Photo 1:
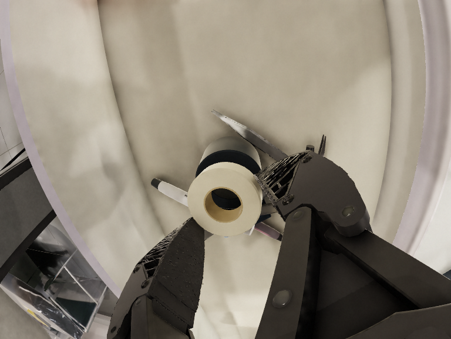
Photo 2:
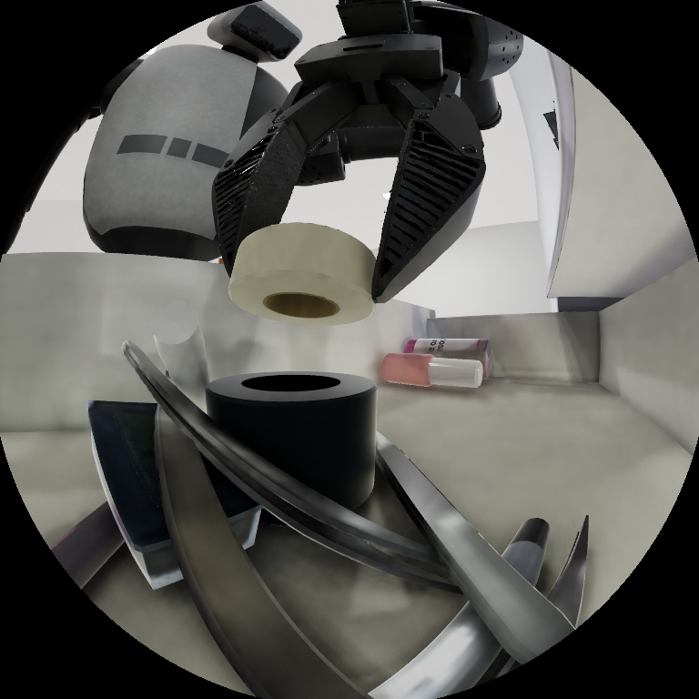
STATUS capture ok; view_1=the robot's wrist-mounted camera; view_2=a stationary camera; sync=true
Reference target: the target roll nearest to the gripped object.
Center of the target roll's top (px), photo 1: [228, 182]
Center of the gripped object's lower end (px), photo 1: [227, 195]
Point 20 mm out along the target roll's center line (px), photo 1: [227, 196]
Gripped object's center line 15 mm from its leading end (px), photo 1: [223, 204]
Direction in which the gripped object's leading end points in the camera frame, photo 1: [0.19, -0.28, 0.94]
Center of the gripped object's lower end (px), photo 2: [301, 307]
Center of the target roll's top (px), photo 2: [290, 381]
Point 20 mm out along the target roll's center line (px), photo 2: [290, 317]
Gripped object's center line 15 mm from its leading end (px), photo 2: [306, 266]
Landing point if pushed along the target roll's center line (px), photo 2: [301, 380]
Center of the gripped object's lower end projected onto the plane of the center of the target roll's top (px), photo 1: [229, 178]
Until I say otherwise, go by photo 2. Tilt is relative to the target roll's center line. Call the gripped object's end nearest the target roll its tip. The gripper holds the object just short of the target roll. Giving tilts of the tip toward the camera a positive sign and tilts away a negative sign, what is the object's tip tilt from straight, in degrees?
+11°
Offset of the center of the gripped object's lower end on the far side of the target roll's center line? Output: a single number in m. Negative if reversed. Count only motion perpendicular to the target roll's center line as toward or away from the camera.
0.001
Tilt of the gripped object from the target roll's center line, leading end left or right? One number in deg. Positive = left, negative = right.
6
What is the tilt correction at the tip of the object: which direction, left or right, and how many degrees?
Right, 6°
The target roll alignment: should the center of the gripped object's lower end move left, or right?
Left
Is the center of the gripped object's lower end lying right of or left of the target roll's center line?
Right
